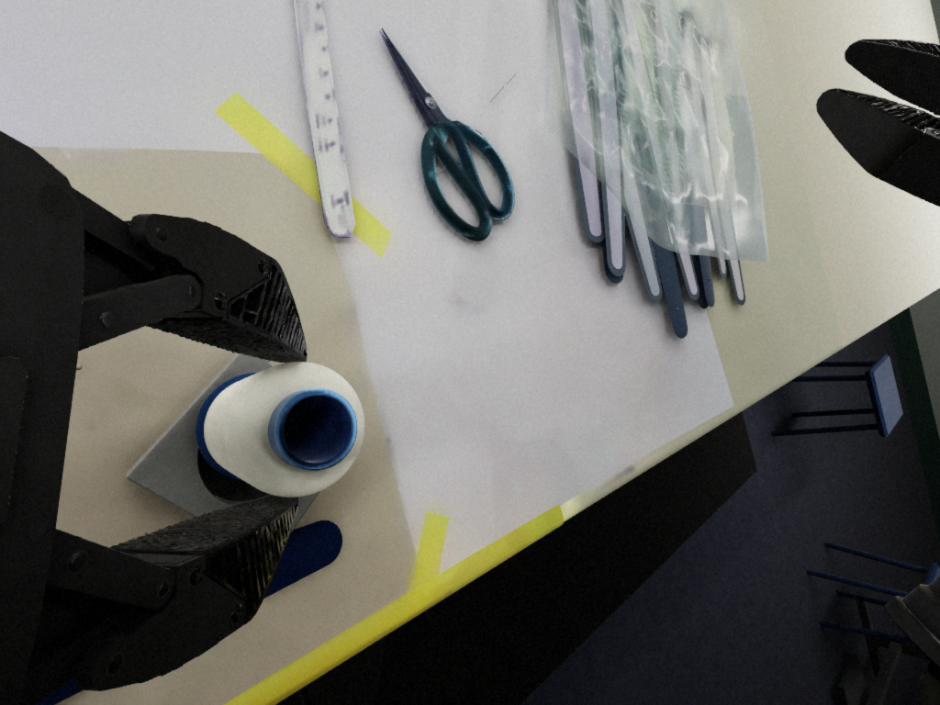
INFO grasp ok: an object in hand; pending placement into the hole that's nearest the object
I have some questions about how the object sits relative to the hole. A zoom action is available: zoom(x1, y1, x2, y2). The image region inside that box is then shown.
zoom(100, 250, 370, 520)
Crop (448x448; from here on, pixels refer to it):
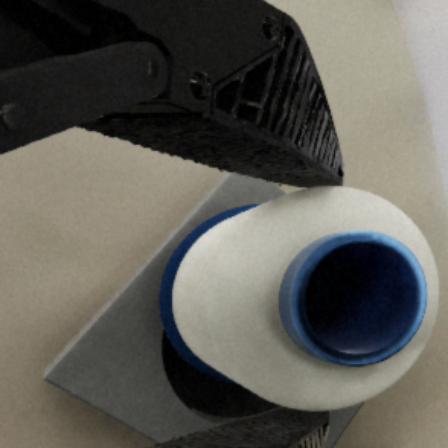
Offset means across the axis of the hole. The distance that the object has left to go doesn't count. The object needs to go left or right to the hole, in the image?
Right
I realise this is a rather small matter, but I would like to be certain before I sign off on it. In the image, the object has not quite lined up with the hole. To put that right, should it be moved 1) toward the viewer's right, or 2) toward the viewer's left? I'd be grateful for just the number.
1
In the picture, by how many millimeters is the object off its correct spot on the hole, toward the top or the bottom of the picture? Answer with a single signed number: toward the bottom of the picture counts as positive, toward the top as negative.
-14.5 mm
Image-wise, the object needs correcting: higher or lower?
Lower
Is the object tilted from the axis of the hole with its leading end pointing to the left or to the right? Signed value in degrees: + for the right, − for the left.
+1
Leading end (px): (260, 292)
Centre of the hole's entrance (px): (264, 337)
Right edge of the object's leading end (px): (350, 292)
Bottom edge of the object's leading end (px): (254, 383)
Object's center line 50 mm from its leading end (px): (295, 293)
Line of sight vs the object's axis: 10°
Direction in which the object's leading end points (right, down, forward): [-0.56, 0.12, 0.82]
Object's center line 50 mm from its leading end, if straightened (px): (298, 294)
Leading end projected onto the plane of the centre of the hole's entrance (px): (259, 292)
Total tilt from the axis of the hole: 1°
